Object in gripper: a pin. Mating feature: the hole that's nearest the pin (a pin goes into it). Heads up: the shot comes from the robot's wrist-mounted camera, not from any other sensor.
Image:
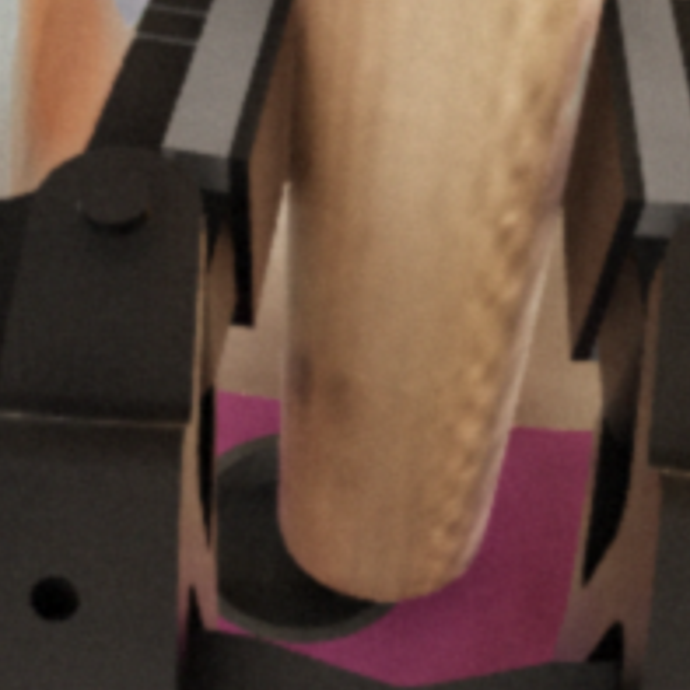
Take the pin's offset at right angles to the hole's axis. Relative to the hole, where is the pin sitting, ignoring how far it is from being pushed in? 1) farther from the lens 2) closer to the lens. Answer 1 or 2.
1
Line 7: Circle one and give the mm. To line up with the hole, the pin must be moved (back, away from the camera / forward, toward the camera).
Forward, toward the camera, 1.1 mm
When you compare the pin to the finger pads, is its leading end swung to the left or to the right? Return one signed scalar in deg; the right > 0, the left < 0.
0
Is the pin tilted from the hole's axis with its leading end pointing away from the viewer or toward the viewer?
toward
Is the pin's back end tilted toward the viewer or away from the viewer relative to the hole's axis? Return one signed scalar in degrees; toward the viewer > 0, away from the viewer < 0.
-10
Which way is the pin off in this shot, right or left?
It's off to the right.
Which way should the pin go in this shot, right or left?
It should go left.
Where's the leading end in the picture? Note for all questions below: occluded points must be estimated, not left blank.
(381,521)
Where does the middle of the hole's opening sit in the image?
(298,533)
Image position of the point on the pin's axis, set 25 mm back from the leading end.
(396,407)
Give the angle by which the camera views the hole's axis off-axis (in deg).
24
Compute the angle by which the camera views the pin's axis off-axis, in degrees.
35
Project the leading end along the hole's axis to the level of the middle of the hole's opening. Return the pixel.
(378,535)
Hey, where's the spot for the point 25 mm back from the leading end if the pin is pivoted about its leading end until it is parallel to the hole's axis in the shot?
(395,436)
